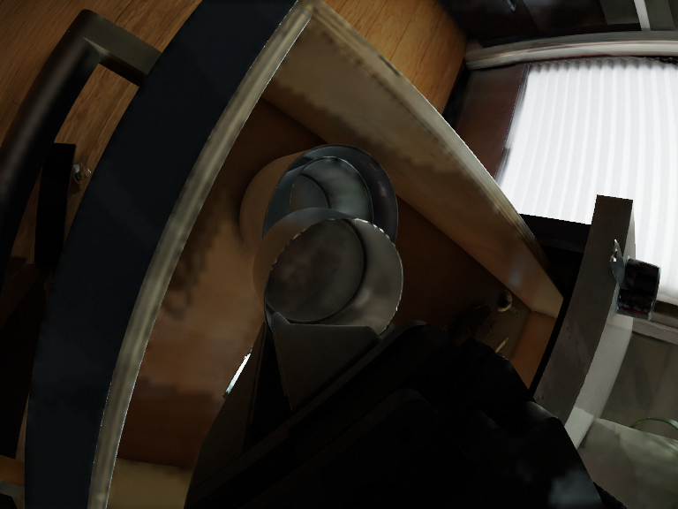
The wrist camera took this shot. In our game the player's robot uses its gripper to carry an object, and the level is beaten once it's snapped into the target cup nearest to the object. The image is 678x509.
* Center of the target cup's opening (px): [337, 226]
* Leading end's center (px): [313, 268]
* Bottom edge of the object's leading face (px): [294, 323]
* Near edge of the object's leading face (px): [256, 251]
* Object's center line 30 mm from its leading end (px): [341, 294]

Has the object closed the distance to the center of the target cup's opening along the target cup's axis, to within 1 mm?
No
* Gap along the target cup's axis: 19.8 mm
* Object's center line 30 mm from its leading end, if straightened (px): [356, 287]
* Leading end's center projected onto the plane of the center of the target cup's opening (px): [291, 259]

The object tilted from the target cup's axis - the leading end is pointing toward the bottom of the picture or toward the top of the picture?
Up

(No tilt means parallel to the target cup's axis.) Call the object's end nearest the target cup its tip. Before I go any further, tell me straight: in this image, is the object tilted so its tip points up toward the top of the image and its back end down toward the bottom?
Yes

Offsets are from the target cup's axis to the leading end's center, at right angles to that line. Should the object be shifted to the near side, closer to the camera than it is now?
No

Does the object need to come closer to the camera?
No.

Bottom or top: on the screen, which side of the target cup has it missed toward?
bottom

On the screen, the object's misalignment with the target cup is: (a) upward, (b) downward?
(b) downward

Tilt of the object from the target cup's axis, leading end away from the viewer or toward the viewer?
Away

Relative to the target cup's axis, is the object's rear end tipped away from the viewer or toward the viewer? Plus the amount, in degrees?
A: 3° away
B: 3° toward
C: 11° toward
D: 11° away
C
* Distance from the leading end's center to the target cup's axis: 29.8 mm
